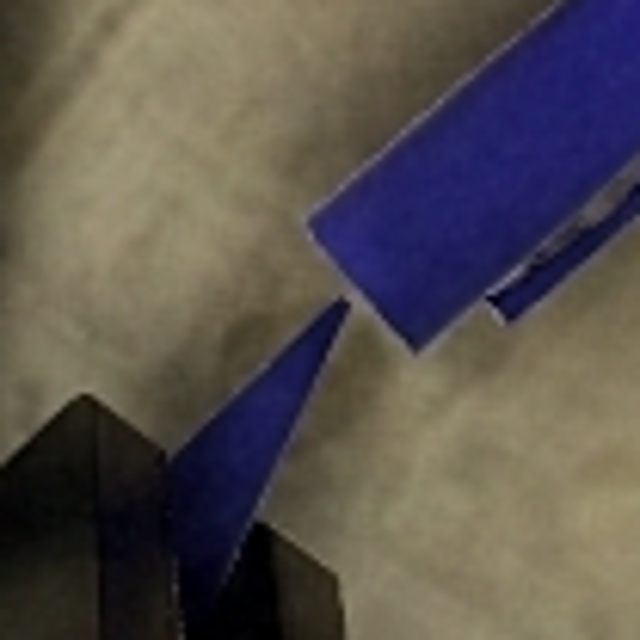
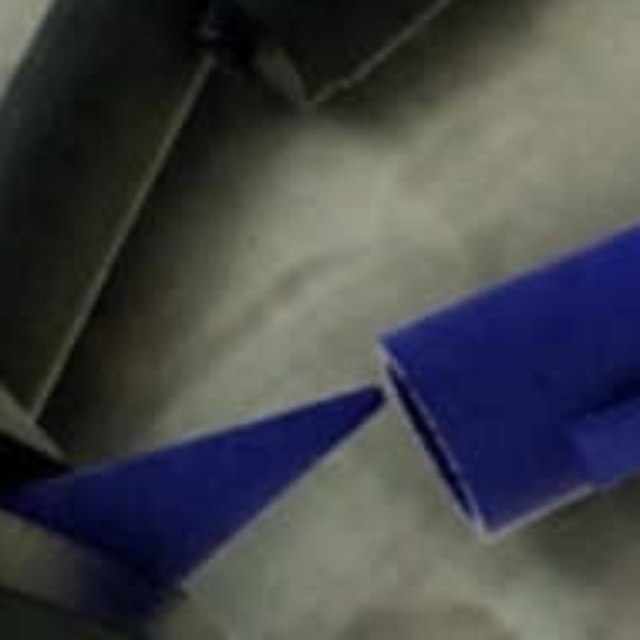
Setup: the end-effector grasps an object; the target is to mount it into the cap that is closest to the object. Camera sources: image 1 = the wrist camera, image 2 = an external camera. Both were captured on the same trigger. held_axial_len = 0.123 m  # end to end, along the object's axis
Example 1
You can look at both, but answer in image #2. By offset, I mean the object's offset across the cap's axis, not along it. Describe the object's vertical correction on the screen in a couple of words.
Move it down
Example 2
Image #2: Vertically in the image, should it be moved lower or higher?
Lower
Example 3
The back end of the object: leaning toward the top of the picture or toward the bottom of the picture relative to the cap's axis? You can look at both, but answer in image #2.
down
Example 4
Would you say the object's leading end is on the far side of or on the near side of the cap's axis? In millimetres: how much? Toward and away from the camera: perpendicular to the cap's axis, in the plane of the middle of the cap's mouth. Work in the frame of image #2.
near side, 1.4 mm
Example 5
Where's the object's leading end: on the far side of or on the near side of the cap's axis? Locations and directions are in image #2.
near side
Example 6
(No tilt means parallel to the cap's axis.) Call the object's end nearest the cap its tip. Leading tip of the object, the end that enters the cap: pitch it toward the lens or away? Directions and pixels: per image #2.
Toward the lens
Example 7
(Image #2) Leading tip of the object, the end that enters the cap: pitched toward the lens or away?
Away
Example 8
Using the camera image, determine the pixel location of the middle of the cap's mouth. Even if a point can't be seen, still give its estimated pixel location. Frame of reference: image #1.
[358, 289]
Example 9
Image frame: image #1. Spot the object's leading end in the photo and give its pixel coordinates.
[345, 299]
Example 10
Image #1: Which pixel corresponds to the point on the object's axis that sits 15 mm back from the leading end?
[210, 489]
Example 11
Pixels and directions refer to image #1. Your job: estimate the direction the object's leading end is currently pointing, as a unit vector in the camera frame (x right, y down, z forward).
[0.60, -0.79, 0.13]
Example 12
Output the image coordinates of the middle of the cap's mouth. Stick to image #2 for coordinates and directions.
[431, 443]
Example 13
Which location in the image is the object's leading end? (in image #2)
[382, 393]
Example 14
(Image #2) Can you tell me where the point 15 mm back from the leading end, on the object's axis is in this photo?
[123, 536]
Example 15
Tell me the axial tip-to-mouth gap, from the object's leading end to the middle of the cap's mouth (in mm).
1.1 mm
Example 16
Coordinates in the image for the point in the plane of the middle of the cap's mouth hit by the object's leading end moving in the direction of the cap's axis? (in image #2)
[401, 384]
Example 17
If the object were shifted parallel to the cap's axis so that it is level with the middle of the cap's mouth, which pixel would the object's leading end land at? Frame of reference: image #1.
[358, 288]
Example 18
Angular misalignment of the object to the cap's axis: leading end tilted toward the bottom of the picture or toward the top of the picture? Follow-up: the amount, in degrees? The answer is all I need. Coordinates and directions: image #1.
up, 13 degrees
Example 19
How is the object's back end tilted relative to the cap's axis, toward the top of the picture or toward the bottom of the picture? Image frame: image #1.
down
